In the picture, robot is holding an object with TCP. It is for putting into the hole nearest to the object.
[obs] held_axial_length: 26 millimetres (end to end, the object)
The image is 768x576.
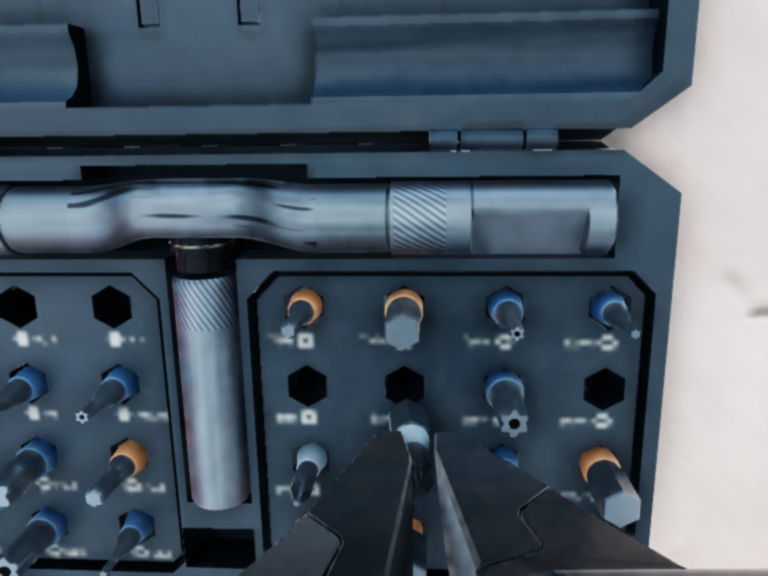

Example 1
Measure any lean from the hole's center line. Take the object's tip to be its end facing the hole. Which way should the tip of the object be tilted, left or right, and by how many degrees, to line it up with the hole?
Right, 5.9 degrees
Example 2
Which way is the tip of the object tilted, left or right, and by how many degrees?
Left, 5.9 degrees
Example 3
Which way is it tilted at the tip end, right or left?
left
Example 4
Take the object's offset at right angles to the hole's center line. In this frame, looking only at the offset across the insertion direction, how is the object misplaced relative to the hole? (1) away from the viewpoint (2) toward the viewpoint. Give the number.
1
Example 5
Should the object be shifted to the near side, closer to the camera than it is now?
Yes
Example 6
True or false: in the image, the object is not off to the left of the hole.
True
